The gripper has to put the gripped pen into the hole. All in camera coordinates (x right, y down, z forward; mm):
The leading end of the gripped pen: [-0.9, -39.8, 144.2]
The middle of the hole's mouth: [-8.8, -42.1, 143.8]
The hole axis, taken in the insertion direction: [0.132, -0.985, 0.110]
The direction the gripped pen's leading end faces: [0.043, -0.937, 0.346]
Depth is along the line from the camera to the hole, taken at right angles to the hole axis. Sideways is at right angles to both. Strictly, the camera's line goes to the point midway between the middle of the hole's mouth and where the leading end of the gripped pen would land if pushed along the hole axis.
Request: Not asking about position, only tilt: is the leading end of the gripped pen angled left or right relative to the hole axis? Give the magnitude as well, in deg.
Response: left, 4 degrees

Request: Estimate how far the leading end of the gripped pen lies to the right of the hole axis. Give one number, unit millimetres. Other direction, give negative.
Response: 8.1

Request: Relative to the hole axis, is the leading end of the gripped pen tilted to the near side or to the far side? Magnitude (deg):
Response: far side, 14 degrees
